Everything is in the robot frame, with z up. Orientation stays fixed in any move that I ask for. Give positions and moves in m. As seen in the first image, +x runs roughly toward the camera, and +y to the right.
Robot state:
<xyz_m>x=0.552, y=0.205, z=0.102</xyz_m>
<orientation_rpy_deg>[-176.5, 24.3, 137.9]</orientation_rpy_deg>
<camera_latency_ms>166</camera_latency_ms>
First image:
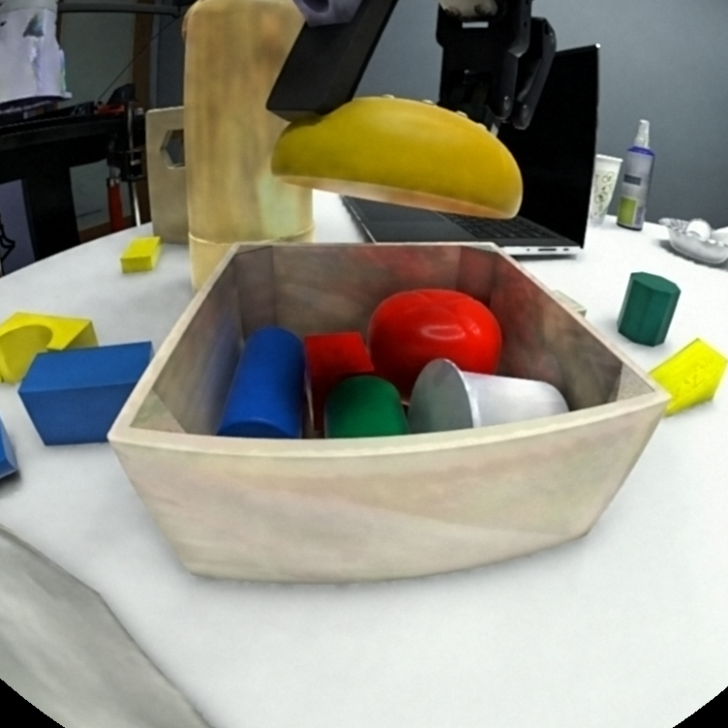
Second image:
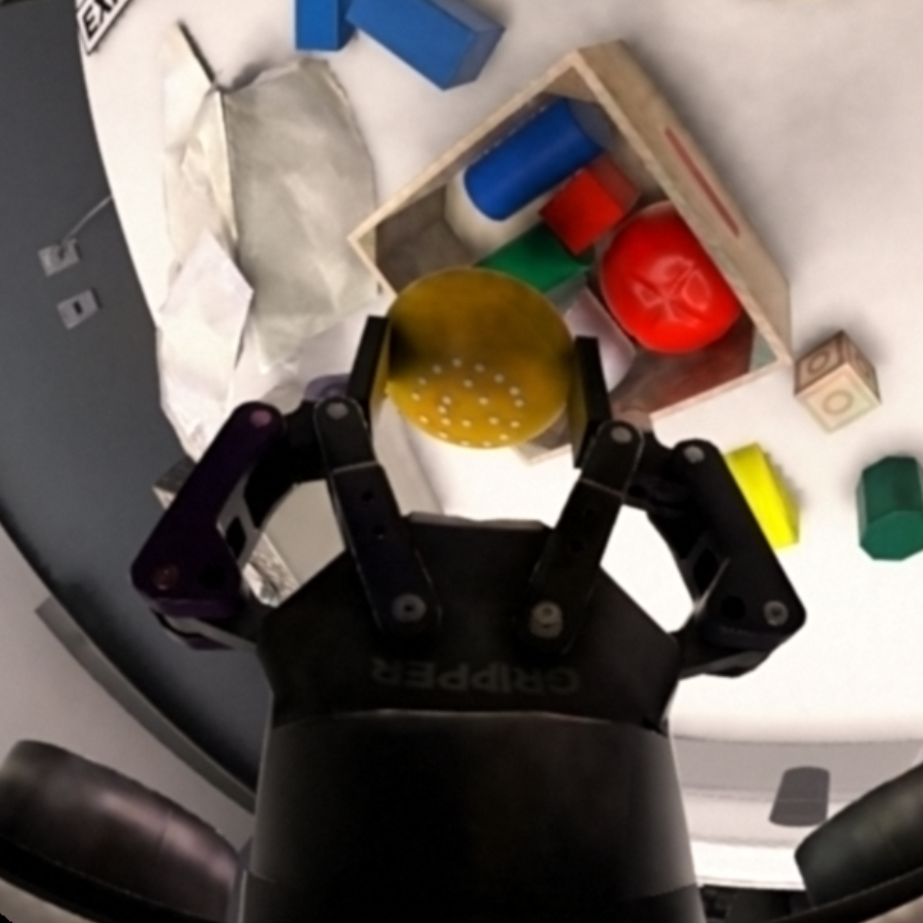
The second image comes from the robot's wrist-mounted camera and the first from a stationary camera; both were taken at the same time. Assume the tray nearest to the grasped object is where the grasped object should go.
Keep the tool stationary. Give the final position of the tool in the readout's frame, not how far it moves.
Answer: x=0.552, y=0.205, z=0.102
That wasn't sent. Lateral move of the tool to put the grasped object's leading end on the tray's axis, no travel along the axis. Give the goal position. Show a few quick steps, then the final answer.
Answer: Now at x=0.552, y=0.205, z=0.102
Move by x=-0.013, y=0.002, z=0.000
x: 0.552 - 0.013 = 0.539
y: 0.205 + 0.002 = 0.207
z: 0.102 + 0.000 = 0.102
=> x=0.539, y=0.207, z=0.102
